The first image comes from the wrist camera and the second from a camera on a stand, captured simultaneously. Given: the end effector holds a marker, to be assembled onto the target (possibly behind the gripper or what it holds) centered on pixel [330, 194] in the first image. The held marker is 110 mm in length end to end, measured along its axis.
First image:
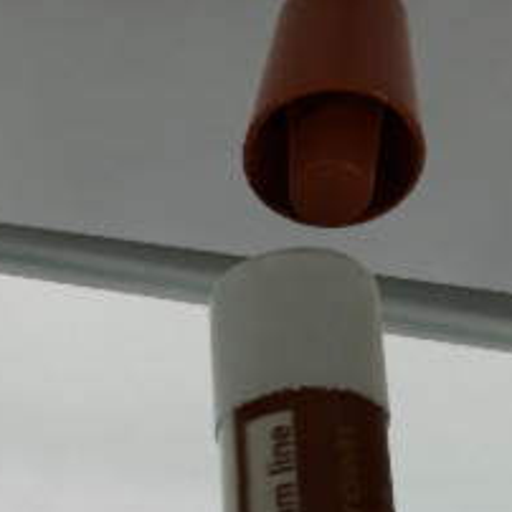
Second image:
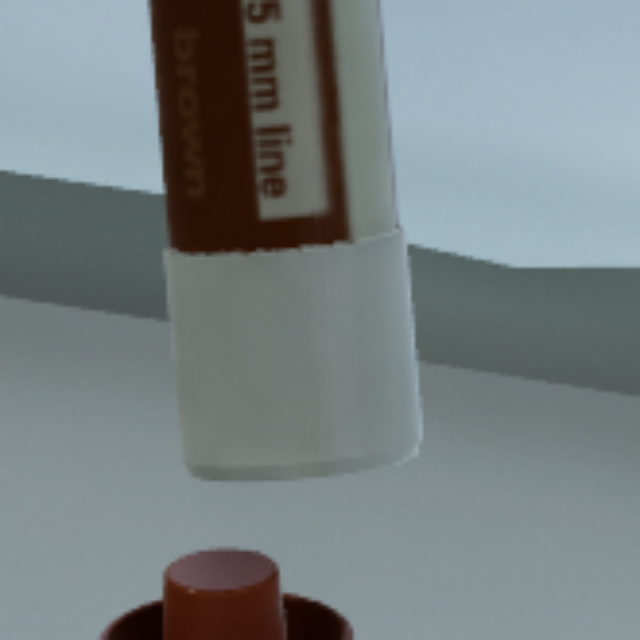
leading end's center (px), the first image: (291, 292)
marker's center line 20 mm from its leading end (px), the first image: (304, 458)
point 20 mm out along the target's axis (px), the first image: (322, 331)
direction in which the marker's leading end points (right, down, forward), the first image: [0.02, -0.91, 0.42]
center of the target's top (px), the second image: (220, 569)
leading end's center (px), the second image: (303, 464)
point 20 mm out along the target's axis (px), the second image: (206, 312)
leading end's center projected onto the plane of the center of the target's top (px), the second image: (306, 524)
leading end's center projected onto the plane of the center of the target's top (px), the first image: (294, 262)
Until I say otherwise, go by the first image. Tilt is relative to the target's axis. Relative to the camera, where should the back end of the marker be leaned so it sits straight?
Toward the camera
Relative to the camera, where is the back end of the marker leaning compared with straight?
Away from the camera
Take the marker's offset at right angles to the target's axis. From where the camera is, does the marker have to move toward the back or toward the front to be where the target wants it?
front
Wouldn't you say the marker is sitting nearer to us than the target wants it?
No
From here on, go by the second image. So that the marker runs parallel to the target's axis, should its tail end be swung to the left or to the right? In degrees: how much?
right, 2°
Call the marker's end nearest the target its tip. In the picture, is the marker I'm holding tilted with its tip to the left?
No
